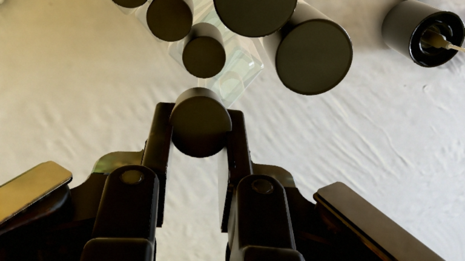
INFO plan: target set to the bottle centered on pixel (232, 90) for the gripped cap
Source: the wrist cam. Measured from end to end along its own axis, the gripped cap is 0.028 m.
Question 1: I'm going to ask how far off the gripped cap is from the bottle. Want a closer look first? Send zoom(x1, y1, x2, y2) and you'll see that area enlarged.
zoom(60, 0, 290, 230)
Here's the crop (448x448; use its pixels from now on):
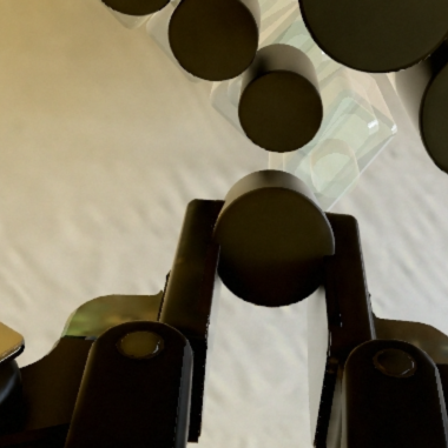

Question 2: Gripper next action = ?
Tilt the gripped cap's rear end 3° left and 16° away from the camera, pivoting on its leading end. Move the gripped cap 15.2 mm right and 12.6 mm away from the camera. Then guide it straight on.
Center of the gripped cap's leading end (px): (270, 219)
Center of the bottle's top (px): (335, 175)
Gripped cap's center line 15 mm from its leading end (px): (272, 234)
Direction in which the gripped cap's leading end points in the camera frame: [-0.10, -0.21, 0.97]
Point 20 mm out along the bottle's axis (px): (341, 207)
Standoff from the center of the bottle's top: 49.3 mm
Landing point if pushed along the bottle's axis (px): (271, 135)
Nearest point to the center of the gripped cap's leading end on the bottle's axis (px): (353, 268)
